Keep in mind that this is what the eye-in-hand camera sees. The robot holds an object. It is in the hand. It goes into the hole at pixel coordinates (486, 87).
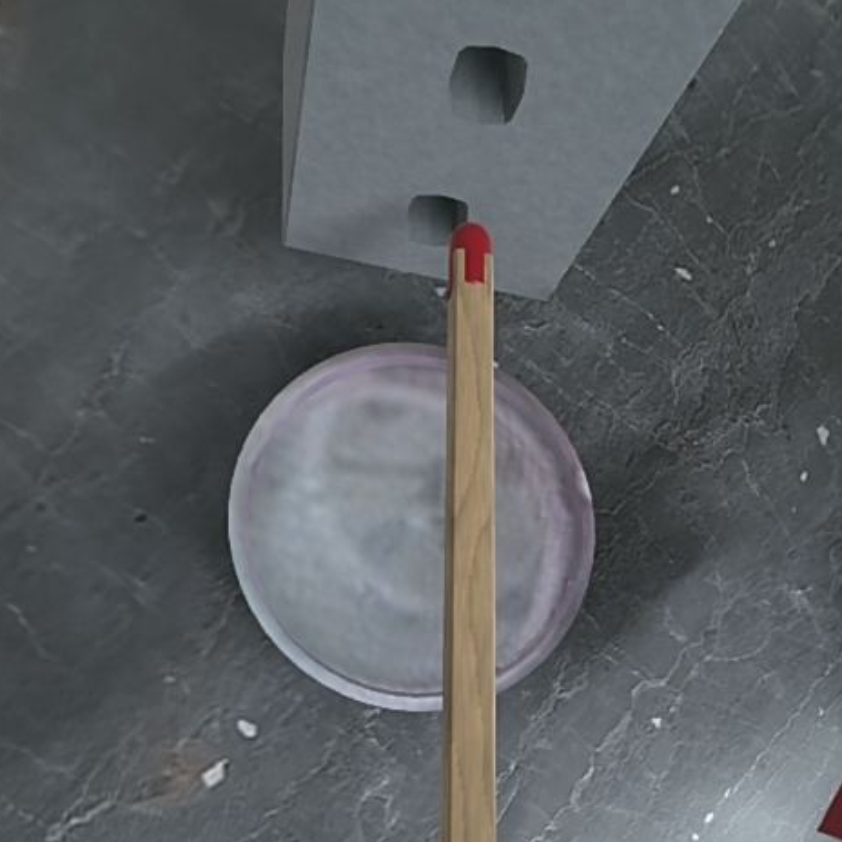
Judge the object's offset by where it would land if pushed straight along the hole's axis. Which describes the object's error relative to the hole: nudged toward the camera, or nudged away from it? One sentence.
It's nudged away from the camera.
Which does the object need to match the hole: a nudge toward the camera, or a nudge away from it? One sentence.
It needs a nudge toward the camera.
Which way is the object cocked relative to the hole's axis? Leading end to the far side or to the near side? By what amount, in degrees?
Far side, 2 deg
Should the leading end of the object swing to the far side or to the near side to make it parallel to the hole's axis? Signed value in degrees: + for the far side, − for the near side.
-2
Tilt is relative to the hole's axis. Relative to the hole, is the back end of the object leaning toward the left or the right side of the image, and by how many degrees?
Toward the left side, 3 degrees
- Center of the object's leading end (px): (470, 229)
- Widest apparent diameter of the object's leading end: 34 px
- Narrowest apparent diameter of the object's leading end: 28 px
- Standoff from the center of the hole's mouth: 0.0181 m
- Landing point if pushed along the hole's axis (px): (464, 143)
